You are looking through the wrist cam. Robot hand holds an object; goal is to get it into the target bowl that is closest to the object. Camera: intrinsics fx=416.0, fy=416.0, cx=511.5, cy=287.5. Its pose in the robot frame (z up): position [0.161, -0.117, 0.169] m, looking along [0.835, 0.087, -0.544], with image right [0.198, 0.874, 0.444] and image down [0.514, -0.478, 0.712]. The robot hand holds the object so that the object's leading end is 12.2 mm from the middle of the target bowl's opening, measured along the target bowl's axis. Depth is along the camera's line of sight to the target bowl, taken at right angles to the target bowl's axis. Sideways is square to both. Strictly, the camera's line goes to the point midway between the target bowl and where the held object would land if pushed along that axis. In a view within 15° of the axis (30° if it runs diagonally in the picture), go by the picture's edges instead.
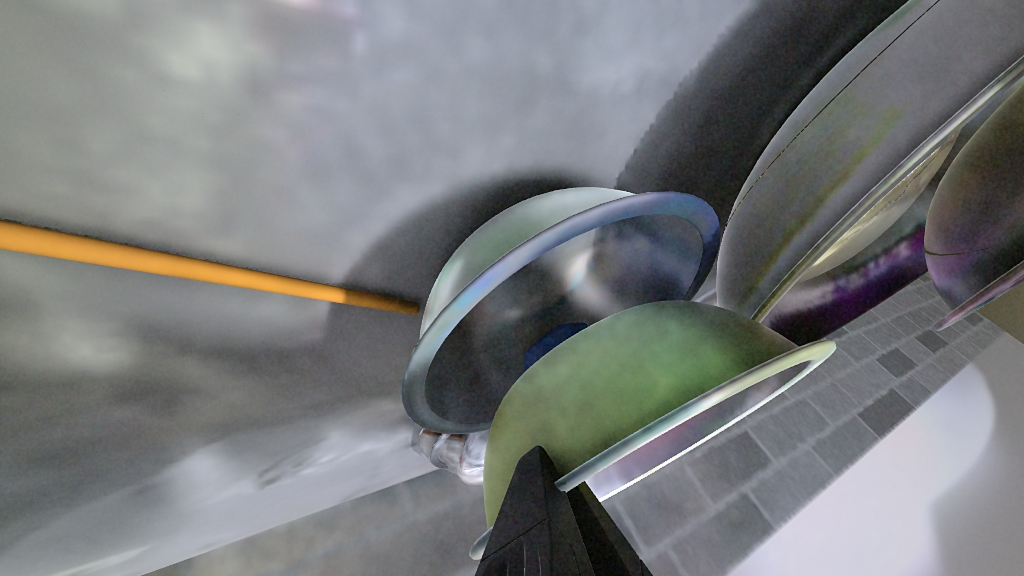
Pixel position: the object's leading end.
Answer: (592, 366)
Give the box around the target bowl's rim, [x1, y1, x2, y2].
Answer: [424, 214, 706, 426]
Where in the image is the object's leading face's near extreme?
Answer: (570, 333)
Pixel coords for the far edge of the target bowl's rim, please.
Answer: (599, 377)
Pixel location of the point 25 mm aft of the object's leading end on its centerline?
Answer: (620, 410)
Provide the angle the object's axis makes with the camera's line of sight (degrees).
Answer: 73.2°
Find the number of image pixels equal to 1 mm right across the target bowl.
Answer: 2.0
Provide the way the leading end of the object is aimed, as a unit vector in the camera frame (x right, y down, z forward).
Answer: [-0.43, -0.74, 0.52]
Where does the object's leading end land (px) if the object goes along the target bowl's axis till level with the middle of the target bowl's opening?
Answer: (579, 347)
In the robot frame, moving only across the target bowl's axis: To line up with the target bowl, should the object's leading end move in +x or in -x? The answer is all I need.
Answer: -x
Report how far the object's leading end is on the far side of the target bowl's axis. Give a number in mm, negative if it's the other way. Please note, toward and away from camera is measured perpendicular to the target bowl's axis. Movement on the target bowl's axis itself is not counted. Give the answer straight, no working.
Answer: 12.3
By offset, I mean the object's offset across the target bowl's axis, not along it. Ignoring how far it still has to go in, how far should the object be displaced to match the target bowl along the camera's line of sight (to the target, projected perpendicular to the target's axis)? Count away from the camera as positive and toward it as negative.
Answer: -12.3 mm
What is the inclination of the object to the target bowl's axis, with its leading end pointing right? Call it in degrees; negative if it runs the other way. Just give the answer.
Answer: 1.8
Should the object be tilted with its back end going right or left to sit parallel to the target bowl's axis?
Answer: right
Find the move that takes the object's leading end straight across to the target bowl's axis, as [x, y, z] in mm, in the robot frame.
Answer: [-12.1, -2.3, 0.0]
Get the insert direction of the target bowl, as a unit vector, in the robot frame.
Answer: [0.00, 0.00, -1.00]
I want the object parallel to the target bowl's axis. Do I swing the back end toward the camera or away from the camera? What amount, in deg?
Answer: toward, 1.4°
